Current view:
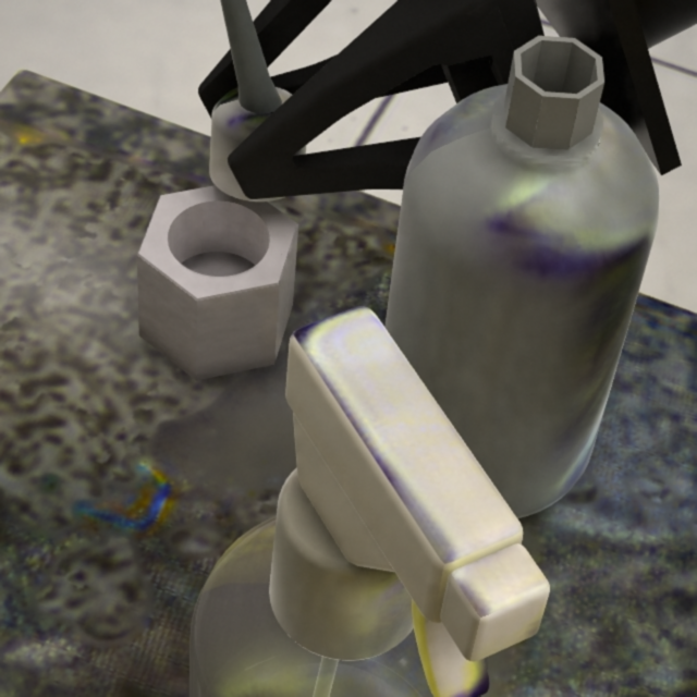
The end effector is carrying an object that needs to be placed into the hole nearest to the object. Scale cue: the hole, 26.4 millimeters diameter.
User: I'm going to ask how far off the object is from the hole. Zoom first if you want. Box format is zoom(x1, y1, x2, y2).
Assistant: zoom(40, 0, 440, 400)
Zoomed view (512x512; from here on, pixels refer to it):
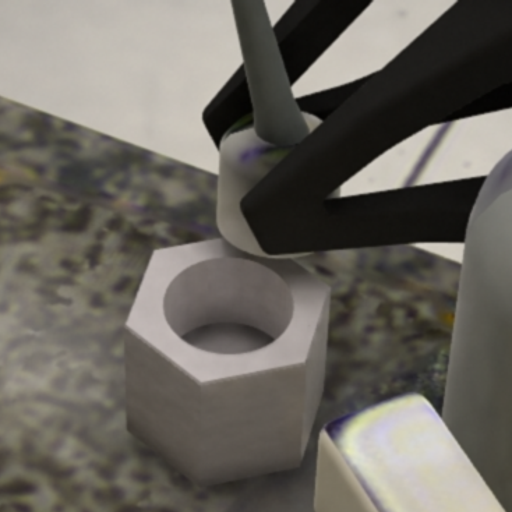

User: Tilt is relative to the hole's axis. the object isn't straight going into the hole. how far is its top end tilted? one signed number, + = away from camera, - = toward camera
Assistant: +9°

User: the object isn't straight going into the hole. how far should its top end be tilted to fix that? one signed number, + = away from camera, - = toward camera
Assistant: -9°

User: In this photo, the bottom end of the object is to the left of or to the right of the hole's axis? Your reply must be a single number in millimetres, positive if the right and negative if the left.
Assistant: 9.3

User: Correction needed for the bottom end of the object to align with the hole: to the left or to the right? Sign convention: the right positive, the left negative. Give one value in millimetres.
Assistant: -9.3

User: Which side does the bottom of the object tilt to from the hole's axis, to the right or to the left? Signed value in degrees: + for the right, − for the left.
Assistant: -1

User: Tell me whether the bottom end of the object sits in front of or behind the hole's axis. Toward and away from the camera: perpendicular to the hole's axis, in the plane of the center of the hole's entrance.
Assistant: Behind
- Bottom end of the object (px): (277, 221)
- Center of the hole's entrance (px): (228, 305)
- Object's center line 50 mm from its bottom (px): (292, 13)
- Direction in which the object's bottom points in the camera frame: [-0.09, 0.74, 0.66]
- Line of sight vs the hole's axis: 42 degrees
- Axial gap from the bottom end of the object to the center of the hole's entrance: 3.3 mm
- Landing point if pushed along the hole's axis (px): (276, 232)
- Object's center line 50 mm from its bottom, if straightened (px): (285, 38)
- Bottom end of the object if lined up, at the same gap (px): (228, 293)
